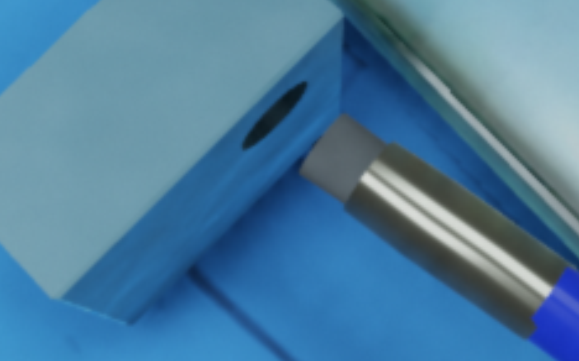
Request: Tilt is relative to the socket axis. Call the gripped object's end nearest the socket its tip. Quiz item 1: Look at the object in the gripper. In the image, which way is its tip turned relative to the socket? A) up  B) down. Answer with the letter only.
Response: B
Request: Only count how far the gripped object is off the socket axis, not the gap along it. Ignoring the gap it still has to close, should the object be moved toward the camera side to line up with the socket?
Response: No
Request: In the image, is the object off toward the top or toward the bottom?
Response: Top
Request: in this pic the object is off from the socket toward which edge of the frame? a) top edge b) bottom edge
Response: a
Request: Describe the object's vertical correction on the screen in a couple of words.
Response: Move it down
